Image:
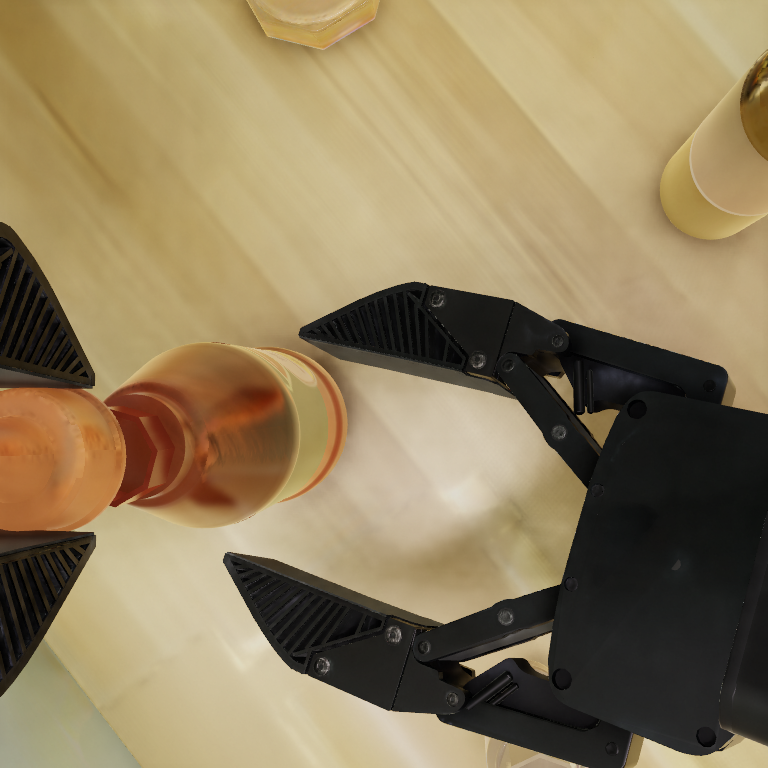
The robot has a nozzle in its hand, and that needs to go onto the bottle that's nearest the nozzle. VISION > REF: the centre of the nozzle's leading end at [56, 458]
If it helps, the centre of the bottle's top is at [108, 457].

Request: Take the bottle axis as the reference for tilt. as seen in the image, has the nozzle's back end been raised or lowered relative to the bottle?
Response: it's been raised.

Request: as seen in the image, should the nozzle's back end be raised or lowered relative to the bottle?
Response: it should be lowered.

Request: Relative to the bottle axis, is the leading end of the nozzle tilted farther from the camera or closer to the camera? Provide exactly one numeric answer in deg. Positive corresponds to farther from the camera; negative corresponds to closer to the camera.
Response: -1

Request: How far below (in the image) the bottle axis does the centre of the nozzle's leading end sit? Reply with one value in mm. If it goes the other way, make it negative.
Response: -1.9

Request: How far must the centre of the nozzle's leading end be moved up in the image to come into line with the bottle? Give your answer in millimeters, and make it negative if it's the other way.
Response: -1.9
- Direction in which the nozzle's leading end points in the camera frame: [0.12, 0.07, 0.99]
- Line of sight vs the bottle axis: 22 degrees
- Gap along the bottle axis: 28.9 mm
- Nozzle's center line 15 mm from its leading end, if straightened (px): [22, 463]
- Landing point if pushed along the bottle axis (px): [108, 449]
